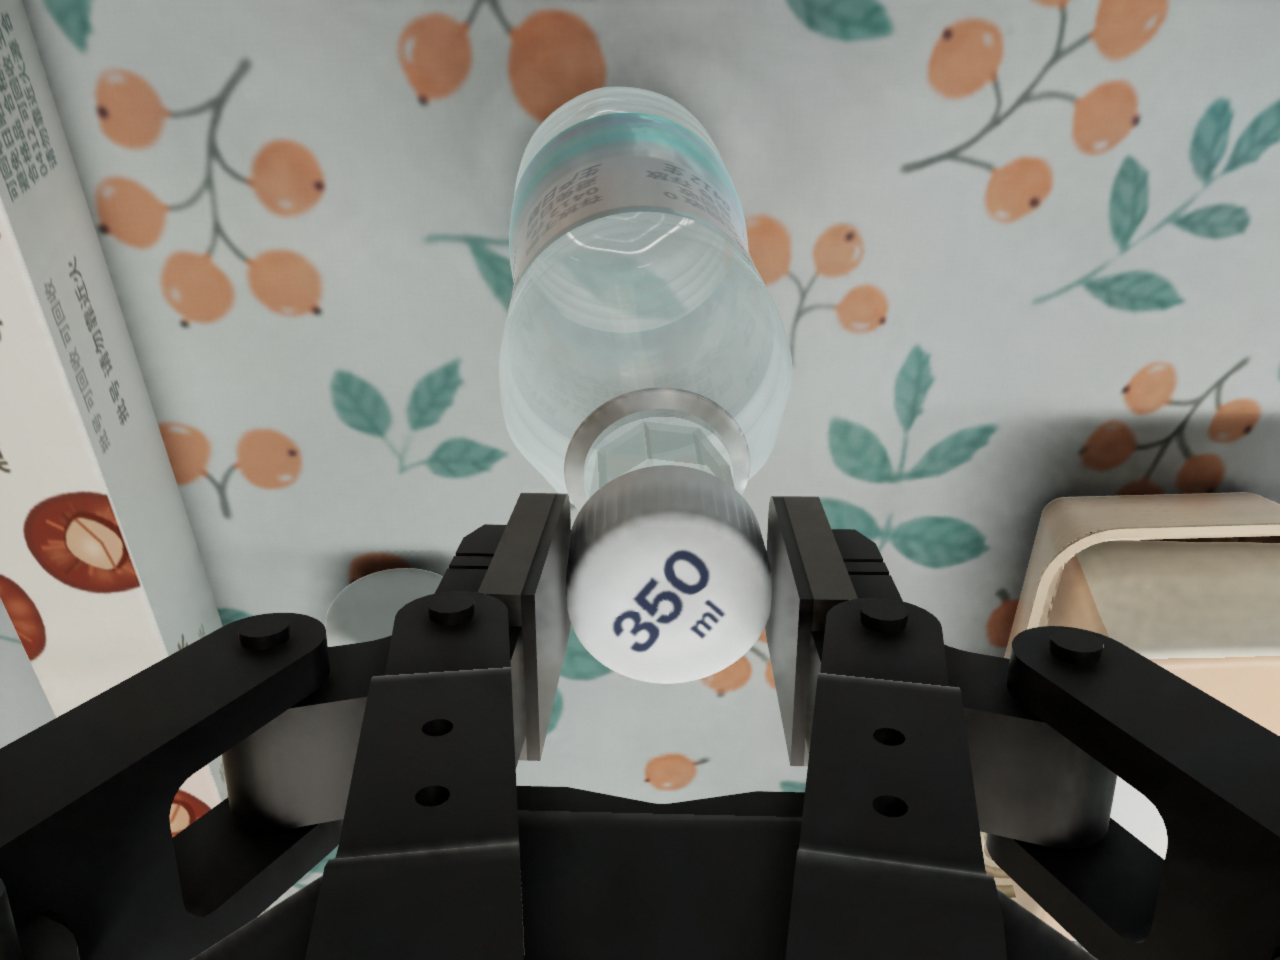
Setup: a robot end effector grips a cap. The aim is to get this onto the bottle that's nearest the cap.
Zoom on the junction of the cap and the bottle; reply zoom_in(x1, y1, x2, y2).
zoom_in(460, 310, 820, 670)
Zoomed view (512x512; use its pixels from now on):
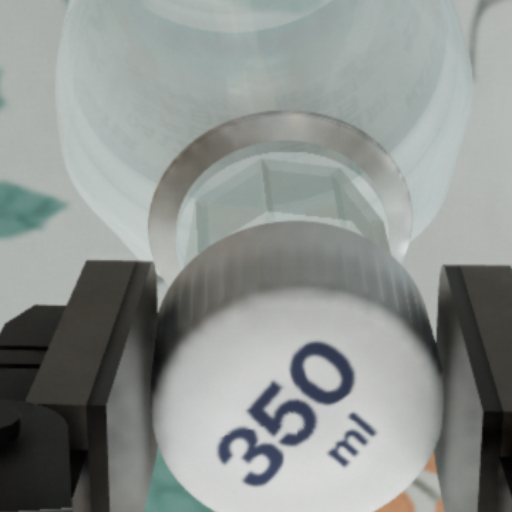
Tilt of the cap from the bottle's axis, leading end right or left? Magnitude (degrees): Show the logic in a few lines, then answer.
Leading end at (291, 342)
10 mm back along its center line: (296, 393)
If it were straight, that would be at (299, 403)
The difference has a component of 1.1 px left
At about 9.84 px/mm, that's 1.1 / 9.84 = 0.1 mm
Its tail end leans asin(0.1 / 10) = 1° that way, so its leading end points right
So: 1 degree right
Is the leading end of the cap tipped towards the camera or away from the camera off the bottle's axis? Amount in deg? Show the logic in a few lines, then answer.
If it were straight, the cap would be seen about 38° from end-on
It's seen about 31° from end-on
Its tail end leans 38 - 31 = 7° towards the camera, so its leading end points away from the camera
So: 7 degrees away
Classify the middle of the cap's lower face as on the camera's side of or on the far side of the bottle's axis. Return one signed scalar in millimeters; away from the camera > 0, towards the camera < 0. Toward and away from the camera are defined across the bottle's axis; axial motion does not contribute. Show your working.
Leading end at (291, 342), bottle at (289, 298)
Gap along the axis ≈ 11.5 mm
Pushed straight on, it lands at (284, 280)
Its miss has a component of 18.6 px towards the camera
Scale that way ≈ 7.08 px/mm
Offset = 18.6 / 7.08 = 2.6 mm
So: -2.6
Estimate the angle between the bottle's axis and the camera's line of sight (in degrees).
37
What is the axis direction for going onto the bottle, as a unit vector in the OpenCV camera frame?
[-0.06, -0.56, 0.82]
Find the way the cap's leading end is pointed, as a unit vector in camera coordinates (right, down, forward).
[-0.03, -0.46, 0.89]
